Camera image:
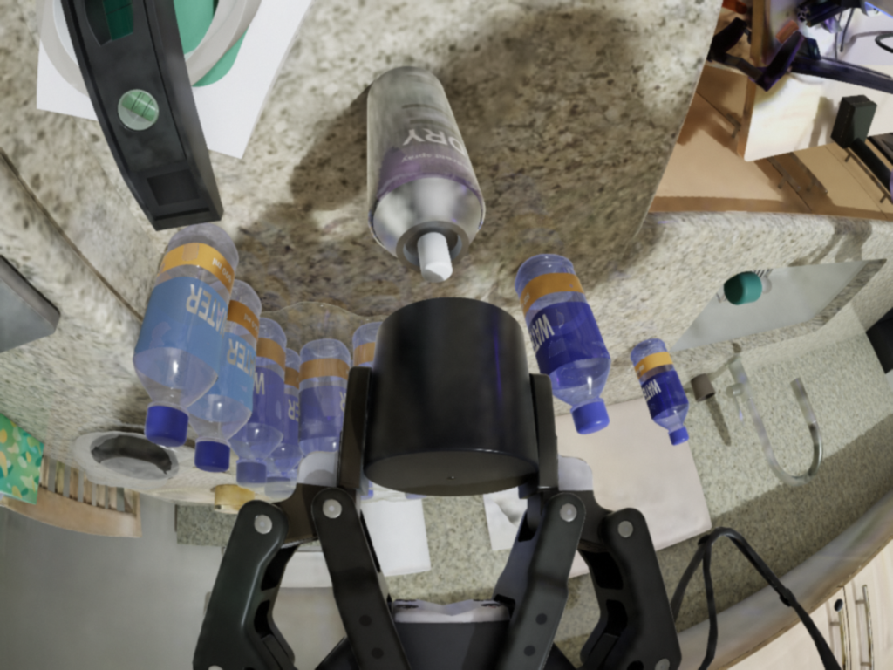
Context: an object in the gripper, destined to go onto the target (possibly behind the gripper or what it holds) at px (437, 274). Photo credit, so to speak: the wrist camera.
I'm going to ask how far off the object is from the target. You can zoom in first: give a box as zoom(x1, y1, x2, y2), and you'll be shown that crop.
zoom(320, 190, 580, 450)
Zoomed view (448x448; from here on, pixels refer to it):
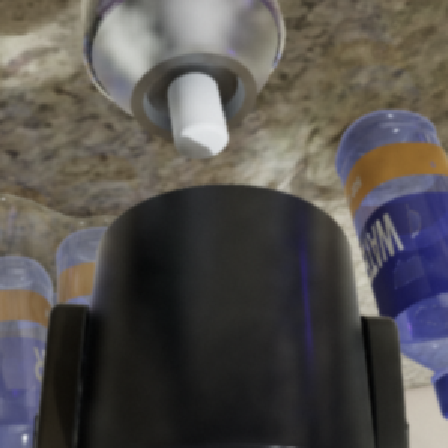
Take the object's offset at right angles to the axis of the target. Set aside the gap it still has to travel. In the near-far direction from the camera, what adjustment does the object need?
Move it nearer the camera.
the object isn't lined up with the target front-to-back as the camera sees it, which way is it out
back, away from the camera
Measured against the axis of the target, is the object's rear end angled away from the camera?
no
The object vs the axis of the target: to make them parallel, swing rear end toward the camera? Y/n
no
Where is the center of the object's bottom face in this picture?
[224, 267]
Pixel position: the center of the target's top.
[202, 144]
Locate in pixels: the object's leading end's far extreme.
[233, 329]
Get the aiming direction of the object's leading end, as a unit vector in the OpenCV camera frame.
[0.00, -0.81, 0.58]
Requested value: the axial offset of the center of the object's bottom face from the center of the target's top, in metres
0.030 m
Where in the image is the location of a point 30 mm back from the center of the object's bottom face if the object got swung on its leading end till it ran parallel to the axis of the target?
[249, 409]
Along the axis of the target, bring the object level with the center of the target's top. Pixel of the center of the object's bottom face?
[203, 151]
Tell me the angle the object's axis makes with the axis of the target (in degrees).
9°
